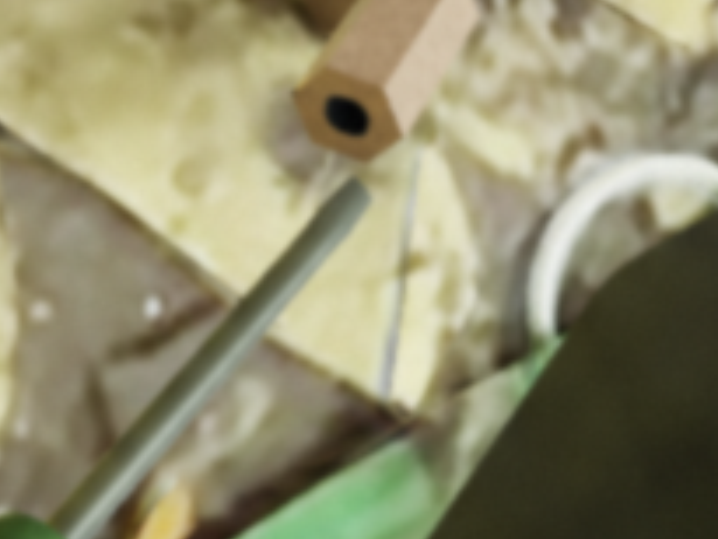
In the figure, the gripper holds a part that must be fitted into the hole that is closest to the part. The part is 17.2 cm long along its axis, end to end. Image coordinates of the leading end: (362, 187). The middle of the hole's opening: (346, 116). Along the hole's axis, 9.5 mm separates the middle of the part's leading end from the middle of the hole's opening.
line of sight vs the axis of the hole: 44°
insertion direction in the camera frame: [0.52, -0.62, 0.59]
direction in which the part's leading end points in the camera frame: [0.60, -0.54, 0.59]
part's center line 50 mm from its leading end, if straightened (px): (194, 458)
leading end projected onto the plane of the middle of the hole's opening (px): (389, 144)
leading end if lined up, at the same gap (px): (318, 158)
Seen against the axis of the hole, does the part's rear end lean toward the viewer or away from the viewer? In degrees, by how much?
toward, 1°
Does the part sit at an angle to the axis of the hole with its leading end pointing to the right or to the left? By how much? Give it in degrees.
right, 6°
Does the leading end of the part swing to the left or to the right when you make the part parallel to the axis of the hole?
left
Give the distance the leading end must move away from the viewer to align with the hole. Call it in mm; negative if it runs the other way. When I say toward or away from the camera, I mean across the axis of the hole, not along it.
-0.5
